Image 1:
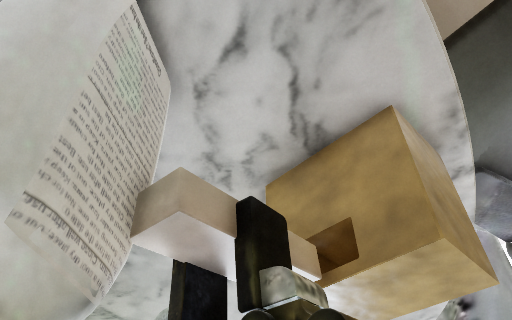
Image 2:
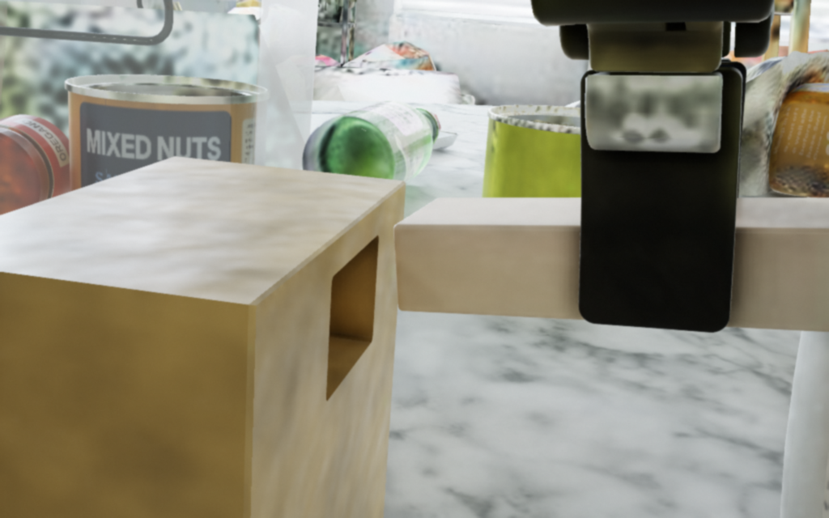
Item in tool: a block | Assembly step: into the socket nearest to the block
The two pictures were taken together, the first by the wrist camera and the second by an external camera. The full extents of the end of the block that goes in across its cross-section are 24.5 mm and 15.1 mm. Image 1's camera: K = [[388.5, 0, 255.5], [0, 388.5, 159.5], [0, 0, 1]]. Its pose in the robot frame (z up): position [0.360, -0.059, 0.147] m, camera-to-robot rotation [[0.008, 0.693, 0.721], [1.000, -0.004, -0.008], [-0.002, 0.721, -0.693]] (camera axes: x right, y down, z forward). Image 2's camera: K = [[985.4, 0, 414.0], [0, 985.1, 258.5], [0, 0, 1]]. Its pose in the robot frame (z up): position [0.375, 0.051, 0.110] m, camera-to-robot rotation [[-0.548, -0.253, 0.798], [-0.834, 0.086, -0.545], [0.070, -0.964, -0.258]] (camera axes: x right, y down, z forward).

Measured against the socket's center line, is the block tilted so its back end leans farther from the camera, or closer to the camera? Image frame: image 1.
Closer
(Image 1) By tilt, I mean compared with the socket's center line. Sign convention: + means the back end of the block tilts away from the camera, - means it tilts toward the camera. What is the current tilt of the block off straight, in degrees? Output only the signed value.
-9.7
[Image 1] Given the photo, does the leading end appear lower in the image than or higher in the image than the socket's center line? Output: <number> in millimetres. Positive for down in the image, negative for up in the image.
14.6
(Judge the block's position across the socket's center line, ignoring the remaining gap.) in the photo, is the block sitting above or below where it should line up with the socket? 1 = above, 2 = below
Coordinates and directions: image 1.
2
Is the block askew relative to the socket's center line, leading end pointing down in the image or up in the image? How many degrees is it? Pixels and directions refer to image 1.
0.7° up
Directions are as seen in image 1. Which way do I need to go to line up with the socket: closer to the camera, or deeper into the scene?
Closer to the camera.
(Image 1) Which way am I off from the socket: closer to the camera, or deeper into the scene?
Deeper into the scene.
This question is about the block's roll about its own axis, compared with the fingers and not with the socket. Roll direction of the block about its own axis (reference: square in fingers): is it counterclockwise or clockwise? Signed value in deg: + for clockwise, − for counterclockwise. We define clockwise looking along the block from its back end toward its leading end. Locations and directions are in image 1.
-1.0
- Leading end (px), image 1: [295, 271]
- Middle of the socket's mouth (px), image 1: [326, 249]
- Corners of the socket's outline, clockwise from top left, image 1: [298, 242], [350, 216], [359, 257], [302, 282]
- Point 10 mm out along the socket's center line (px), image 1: [311, 240]
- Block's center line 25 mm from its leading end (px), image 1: [258, 254]
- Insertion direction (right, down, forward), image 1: [0.71, 0.49, 0.50]
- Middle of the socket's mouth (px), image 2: [354, 312]
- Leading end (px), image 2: [417, 251]
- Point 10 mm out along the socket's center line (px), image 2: [413, 320]
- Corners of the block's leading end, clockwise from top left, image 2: [391, 224], [436, 196], [439, 273], [396, 312]
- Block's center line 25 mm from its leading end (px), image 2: [560, 254]
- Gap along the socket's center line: 7.6 mm
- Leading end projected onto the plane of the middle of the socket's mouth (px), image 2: [375, 246]
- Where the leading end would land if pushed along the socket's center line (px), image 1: [306, 277]
